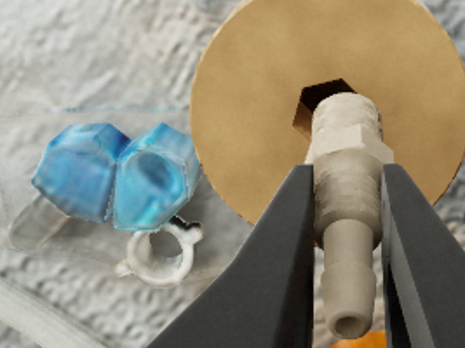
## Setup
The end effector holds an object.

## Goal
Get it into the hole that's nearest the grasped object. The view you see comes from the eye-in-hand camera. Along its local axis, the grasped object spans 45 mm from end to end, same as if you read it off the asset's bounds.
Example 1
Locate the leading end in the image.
(347, 119)
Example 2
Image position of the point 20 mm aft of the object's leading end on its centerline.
(347, 194)
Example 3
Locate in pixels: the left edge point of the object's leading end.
(312, 119)
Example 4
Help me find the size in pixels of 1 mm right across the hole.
4.5
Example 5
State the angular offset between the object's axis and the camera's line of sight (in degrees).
38
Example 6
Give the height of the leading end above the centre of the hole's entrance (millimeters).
17.8
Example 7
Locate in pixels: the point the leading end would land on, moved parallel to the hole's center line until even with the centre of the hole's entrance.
(345, 92)
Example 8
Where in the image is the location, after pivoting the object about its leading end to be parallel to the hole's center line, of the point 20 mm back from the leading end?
(348, 159)
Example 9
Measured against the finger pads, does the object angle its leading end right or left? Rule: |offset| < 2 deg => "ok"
ok
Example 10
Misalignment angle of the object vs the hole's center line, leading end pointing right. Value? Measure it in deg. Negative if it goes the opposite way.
1
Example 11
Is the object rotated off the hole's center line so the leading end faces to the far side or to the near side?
Near side
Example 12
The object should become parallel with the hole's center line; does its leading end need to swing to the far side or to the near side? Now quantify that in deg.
19 deg to the far side
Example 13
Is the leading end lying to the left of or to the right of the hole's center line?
Right
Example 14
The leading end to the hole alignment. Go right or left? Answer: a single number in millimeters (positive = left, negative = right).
3.3
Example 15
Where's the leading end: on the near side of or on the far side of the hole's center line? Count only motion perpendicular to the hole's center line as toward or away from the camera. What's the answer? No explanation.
Near side
